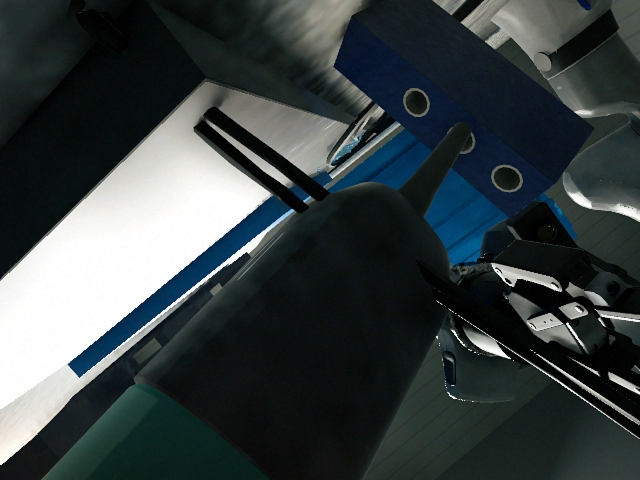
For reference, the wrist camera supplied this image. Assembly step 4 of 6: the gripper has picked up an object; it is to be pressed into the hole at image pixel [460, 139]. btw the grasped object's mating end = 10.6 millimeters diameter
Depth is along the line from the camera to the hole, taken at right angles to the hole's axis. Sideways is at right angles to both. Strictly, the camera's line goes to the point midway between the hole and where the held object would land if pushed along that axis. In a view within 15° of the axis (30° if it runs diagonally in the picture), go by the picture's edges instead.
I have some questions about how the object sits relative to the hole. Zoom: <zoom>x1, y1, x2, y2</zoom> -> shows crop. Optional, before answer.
<zoom>390, 80, 500, 190</zoom>
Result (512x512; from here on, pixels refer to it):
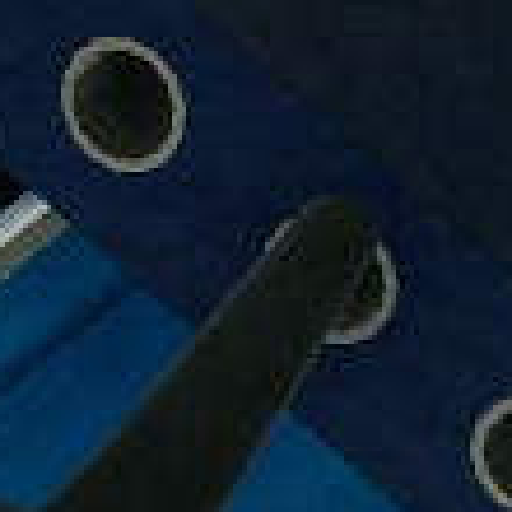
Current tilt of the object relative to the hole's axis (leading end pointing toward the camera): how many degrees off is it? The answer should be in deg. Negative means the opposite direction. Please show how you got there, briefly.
If it were straight, the object would be seen about 36° from end-on
It's seen about 34° from end-on
Its rear end leans 36 - 34 = 2° toward the camera, so its leading end points away from the camera
=> -2
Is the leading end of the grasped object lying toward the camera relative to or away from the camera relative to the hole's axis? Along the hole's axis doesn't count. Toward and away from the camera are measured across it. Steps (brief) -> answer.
Leading end at (337, 233), hole at (327, 279)
Gap along the axis ≈ 8.0 mm
Pushed straight in, it lands at (378, 195)
Its miss has a component of 94.9 px toward the camera
Scale that way ≈ 9.58 px/mm
Offset = 94.9 / 9.58 = 9.9 mm
=> Toward
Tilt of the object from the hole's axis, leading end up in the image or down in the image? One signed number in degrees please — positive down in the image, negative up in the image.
-7
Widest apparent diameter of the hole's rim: 118 px
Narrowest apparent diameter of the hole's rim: 102 px
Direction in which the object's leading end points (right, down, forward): [0.54, -0.64, 0.55]
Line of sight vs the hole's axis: 37 degrees
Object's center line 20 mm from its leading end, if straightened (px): (224, 336)
